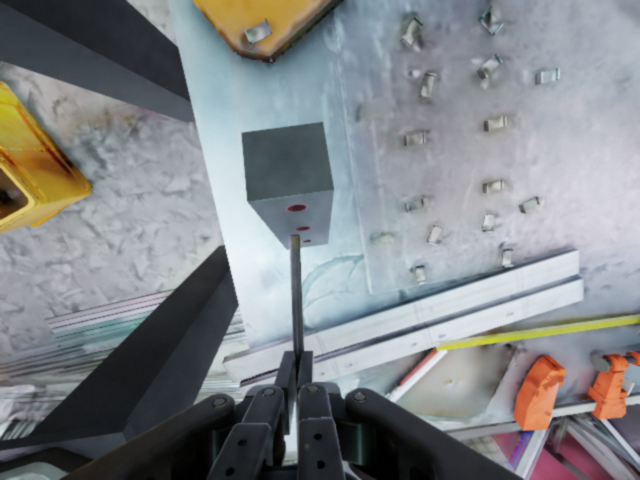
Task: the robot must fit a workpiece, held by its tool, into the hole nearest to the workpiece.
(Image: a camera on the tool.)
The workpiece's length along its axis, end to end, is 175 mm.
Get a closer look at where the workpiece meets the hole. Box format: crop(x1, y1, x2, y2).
crop(250, 200, 350, 300)
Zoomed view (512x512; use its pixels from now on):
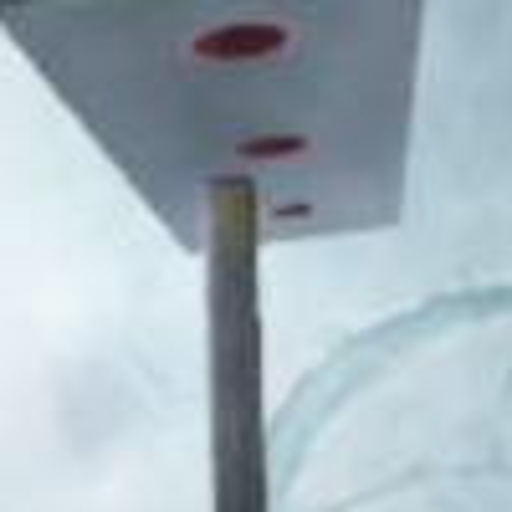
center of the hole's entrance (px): [271, 146]
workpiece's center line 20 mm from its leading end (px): [234, 357]
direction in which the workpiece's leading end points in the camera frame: [-0.03, -1.00, -0.03]
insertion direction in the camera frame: [-0.14, -0.97, 0.21]
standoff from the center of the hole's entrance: 2.9 mm
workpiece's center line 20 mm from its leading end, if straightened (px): [250, 356]
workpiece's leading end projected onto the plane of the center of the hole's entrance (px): [224, 151]
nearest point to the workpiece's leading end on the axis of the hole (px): [275, 172]
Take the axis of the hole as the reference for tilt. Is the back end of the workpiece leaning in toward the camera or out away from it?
away
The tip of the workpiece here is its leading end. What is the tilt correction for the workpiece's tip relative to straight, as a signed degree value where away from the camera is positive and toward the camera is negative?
+14°
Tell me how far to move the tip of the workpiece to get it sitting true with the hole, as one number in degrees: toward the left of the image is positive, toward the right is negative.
5°
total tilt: 15°
